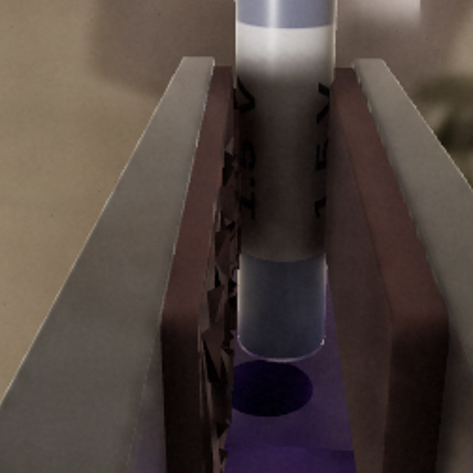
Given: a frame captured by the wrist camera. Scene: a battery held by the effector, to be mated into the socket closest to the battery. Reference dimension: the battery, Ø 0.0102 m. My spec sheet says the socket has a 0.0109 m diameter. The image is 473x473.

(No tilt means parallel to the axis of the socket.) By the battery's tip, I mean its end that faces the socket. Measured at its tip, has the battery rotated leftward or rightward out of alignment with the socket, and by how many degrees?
Rightward, 2°

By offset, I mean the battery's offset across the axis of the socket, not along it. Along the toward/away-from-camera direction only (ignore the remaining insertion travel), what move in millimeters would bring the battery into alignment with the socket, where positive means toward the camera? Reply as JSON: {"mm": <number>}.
{"mm": 4}

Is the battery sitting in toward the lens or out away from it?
out

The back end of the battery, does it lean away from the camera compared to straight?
Yes

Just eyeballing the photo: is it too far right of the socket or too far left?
It's too far right.

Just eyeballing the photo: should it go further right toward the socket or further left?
It should go further left.
